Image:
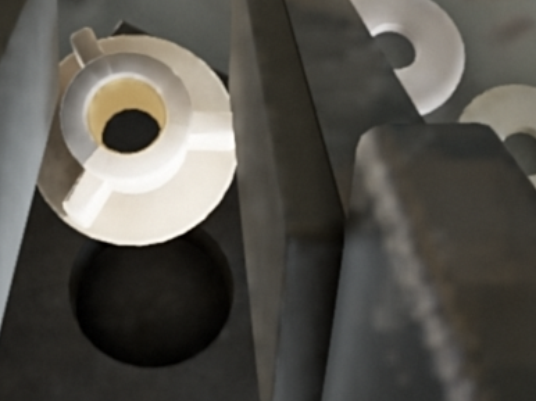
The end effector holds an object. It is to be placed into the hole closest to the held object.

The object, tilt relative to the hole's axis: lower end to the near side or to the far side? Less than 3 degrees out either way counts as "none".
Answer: Far side
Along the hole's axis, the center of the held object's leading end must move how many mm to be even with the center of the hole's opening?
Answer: Unclear from nearly end-on: about 35 to 49 mm. A side view would settle it.
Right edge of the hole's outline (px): [233, 279]
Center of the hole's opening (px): [150, 287]
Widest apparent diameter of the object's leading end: 208 px
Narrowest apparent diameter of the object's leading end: 203 px
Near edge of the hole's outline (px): [159, 367]
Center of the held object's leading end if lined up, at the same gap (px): [143, 201]
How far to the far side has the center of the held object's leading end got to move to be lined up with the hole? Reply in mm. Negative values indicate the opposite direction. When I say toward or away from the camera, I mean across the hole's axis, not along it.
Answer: -7.5
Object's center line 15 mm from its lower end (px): [127, 120]
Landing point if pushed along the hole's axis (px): [142, 241]
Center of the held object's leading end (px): [132, 140]
